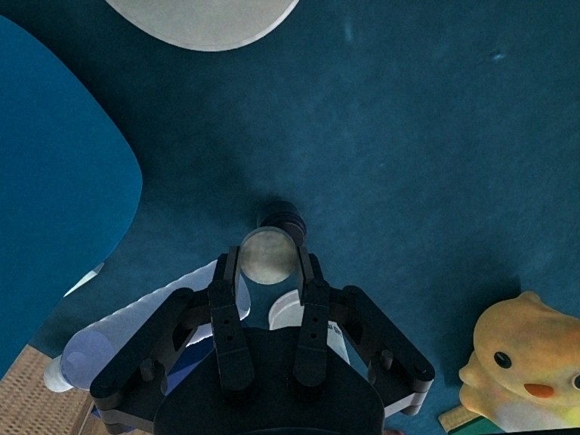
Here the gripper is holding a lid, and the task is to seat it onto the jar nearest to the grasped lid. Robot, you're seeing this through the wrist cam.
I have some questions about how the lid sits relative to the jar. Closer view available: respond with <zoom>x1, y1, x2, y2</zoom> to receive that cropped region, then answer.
<zoom>180, 170, 310, 300</zoom>
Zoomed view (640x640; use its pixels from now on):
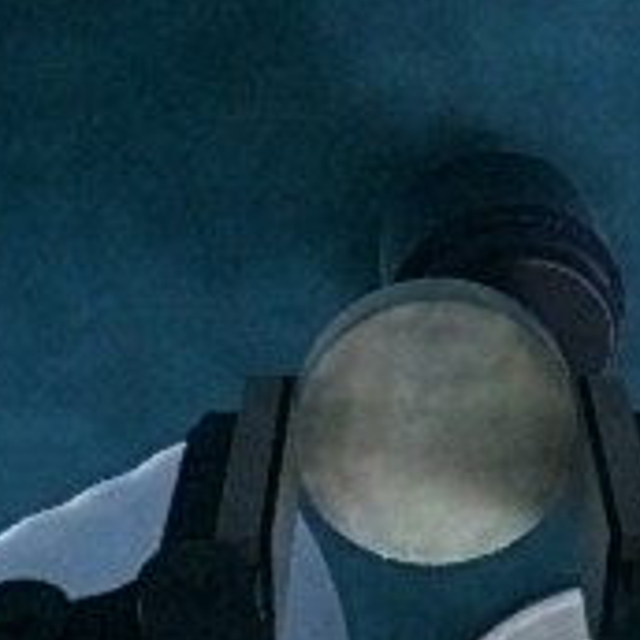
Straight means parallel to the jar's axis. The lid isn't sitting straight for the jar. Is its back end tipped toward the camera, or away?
Toward
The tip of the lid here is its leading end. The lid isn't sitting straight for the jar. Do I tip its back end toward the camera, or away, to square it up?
Away
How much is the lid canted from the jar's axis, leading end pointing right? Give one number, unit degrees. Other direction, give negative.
2.0
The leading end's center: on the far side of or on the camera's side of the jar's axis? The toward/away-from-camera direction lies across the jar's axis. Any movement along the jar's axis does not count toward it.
camera's side
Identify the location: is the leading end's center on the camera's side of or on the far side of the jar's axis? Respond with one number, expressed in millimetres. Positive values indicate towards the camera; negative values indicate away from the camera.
5
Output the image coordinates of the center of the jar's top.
(517, 348)
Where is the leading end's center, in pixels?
(435, 407)
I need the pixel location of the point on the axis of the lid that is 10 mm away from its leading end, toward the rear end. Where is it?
(436, 435)
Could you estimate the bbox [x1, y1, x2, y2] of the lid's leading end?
[296, 277, 571, 531]
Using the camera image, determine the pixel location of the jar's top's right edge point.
(621, 324)
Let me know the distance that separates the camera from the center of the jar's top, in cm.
22.3 cm
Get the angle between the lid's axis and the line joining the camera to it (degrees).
23.0
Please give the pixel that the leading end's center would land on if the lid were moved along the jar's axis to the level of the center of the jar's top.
(424, 339)
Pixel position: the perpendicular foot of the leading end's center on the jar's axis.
(535, 415)
